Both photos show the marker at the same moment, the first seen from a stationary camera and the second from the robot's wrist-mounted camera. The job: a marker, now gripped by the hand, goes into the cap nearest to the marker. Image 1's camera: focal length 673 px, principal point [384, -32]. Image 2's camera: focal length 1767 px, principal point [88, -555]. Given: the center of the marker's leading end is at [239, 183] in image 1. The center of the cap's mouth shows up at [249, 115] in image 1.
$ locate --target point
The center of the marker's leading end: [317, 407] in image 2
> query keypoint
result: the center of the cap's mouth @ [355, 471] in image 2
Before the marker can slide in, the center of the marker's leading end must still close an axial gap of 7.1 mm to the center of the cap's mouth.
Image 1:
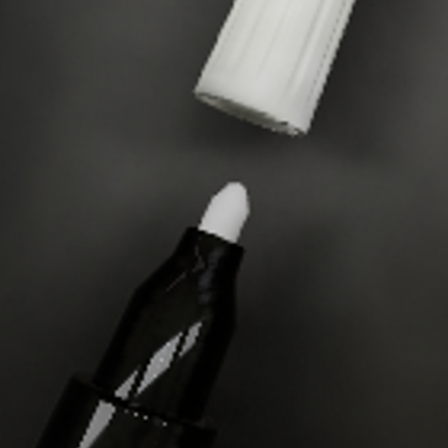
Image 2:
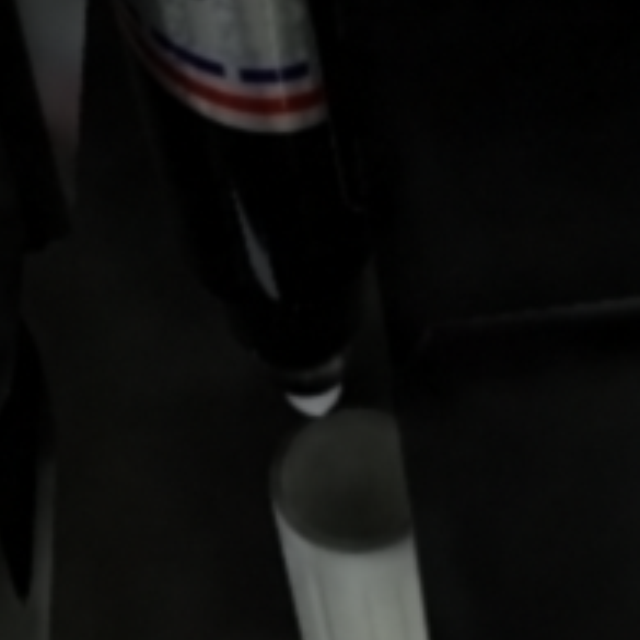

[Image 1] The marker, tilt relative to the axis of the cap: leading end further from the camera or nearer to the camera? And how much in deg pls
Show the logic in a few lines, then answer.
If it were straight, the marker would be seen about 89° from end-on
It's seen about 81° from end-on
Its rear end leans 89 - 81 = 8° nearer to the camera, so its leading end points further from the camera
So: further, 8°
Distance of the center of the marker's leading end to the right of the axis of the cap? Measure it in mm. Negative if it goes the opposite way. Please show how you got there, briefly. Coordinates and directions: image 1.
Leading end at [239, 183], cap at [249, 115]
Gap along the axis ≈ 7.1 mm
Pushed straight in, it lands at [264, 120]
Its miss has a component of 15.9 px to the right
Scale that way ≈ 8.8 px/mm
Offset = 15.9 / 8.8 = 1.8 mm
So: 1.8
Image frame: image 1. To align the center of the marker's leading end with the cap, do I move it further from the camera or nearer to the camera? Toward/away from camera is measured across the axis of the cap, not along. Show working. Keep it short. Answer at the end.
Image 1: leading end at [239, 183], cap at [249, 115]
Image 2: leading end at [317, 407], cap at [355, 471]
Let g be the gap along the axis, d the offset away from image 1's camera, and s the offset to the right in image 1
s ≈ 1.8 mm
In image 1 it looks 7.0 mm out along the axis: 1.0 g + 0.1 d = 7.0
In image 2 it looks 4.5 mm out along the axis: 0.66 g + 0.72 d + 0.19 s = 4.5
Solving: g = 7.1 mm, d = -0.7 mm
So: further
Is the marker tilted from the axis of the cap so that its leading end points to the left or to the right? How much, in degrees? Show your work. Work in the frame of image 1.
Leading end at [239, 183]
20 mm back along its center line: [152, 387]
If it were straight, that would be at [160, 383]
The difference has a component of 6.4 px to the left
At about 10.35 px/mm, that's 6.4 / 10.35 = 0.6 mm
Its rear end leans asin(0.6 / 20) = 2° that way, so its leading end points to the right
So: right, 2°
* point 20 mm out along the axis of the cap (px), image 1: [174, 300]
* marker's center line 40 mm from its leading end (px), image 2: [236, 23]
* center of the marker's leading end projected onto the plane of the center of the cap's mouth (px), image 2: [331, 478]
